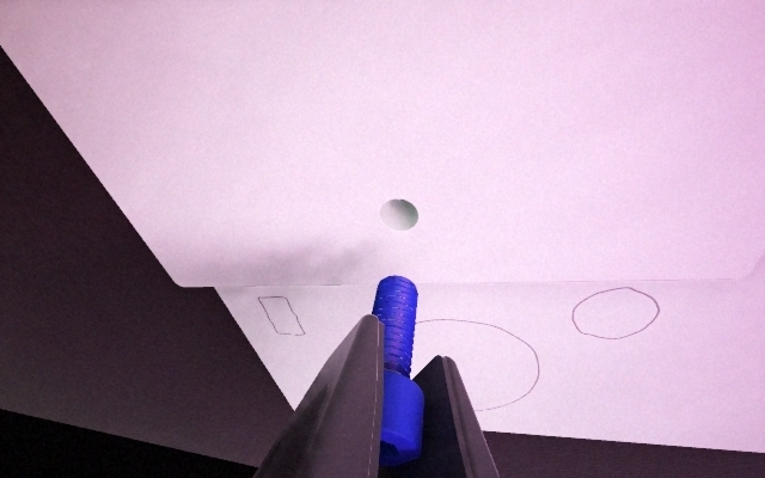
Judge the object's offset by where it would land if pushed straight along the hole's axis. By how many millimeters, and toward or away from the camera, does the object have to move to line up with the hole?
2.8 mm toward the camera.
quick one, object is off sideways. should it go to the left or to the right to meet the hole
to the left
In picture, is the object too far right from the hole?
Yes
